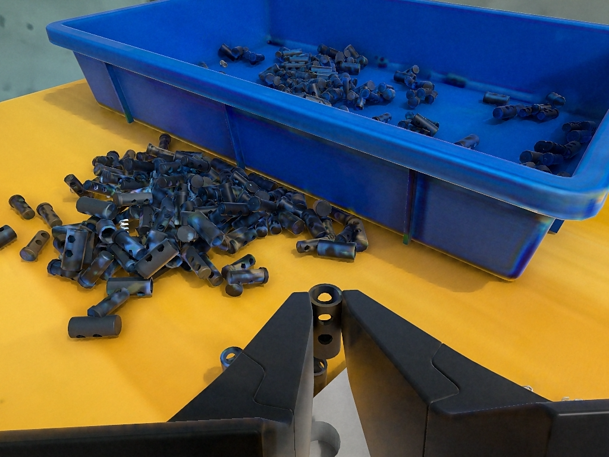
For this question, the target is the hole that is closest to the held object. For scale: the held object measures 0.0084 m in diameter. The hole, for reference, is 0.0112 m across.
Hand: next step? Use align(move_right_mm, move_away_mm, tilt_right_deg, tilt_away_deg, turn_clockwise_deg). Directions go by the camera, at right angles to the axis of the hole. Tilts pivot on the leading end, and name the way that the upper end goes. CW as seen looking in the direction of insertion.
align(-0.7, -13.0, 0, -6, 0)
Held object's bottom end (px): (324, 347)
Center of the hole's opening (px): (319, 441)
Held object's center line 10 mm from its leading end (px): (324, 319)
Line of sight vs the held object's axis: 43°
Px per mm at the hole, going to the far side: 3.7
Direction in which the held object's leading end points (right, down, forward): [0.01, 0.84, 0.54]
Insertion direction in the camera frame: [0.01, 0.79, 0.62]
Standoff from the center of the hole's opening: 23.0 mm
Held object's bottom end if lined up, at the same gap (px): (320, 393)
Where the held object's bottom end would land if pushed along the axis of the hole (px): (322, 397)
